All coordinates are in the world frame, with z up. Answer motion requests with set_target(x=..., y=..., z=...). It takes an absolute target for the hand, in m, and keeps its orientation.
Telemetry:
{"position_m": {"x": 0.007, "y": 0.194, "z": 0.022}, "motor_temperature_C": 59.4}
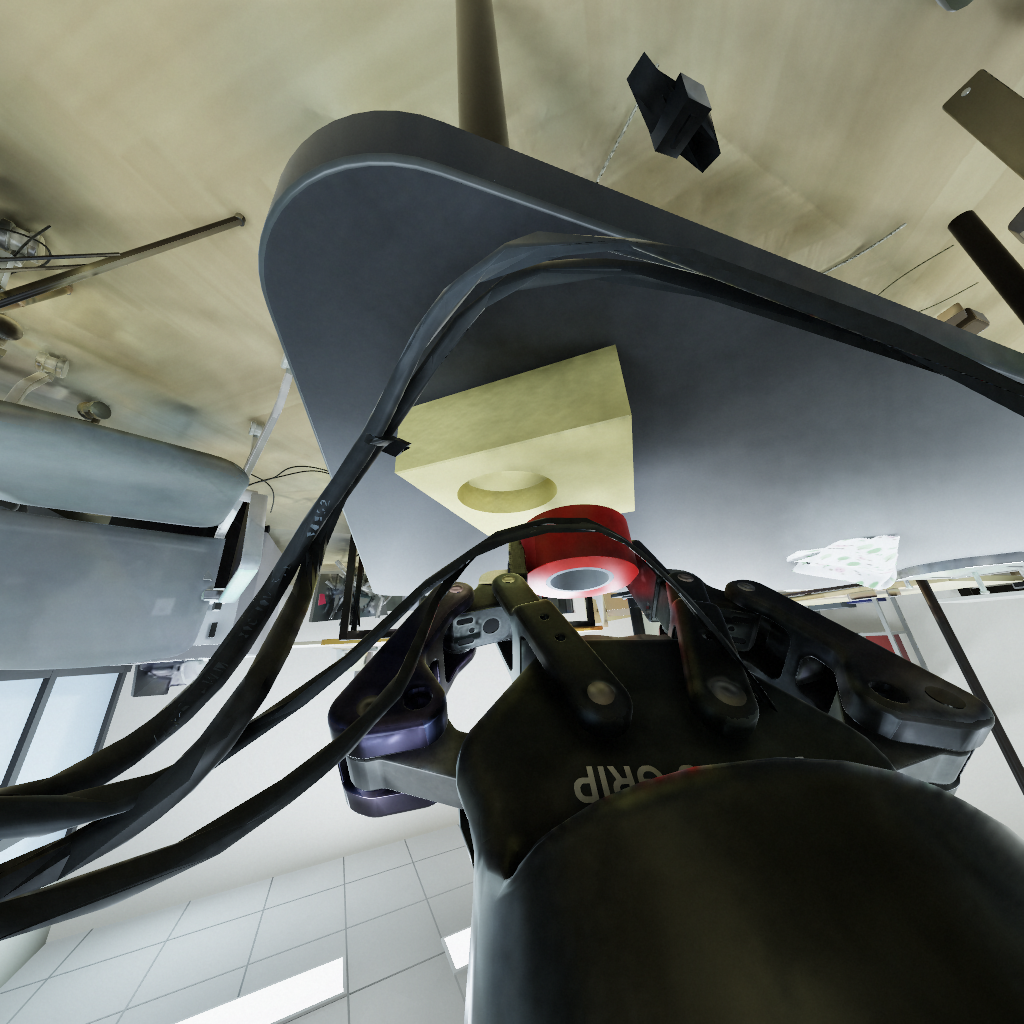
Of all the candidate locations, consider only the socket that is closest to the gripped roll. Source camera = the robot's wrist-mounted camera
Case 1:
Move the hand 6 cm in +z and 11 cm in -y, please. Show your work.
Now at {"x": 0.007, "y": 0.194, "z": 0.022}
Move by {"x": 0.000, "y": -0.110, "z": 0.060}
x: 0.007 + 0.000 = 0.007
y: 0.194 - 0.110 = 0.084
z: 0.022 + 0.060 = 0.082
So: set_target(x=0.007, y=0.084, z=0.082)
